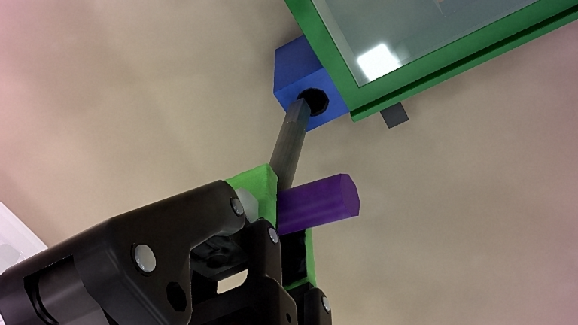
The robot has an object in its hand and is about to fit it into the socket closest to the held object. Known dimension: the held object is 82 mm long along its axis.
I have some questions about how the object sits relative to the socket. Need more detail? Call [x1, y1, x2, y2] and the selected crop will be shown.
[250, 50, 360, 160]
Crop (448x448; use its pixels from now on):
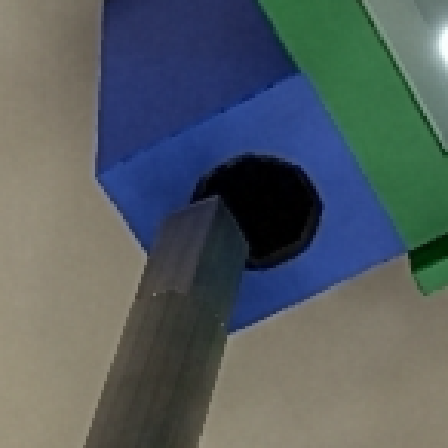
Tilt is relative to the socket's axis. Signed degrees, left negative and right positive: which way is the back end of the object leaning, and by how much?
-11°
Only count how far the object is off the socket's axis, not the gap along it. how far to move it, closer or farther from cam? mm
farther, 2 mm
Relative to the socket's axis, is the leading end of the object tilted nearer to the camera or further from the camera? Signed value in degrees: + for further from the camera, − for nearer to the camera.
-3
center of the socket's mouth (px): [255, 213]
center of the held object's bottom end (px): [209, 221]
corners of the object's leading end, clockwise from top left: [169, 208], [220, 188], [249, 234], [198, 253]
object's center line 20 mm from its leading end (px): [178, 323]
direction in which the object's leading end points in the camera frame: [0.19, -0.65, 0.74]
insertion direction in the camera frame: [0.00, -0.60, 0.80]
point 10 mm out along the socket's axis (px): [258, 257]
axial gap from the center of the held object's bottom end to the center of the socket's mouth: 4 mm
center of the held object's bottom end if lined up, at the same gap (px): [256, 230]
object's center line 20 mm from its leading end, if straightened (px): [213, 313]
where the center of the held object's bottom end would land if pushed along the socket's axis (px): [208, 204]
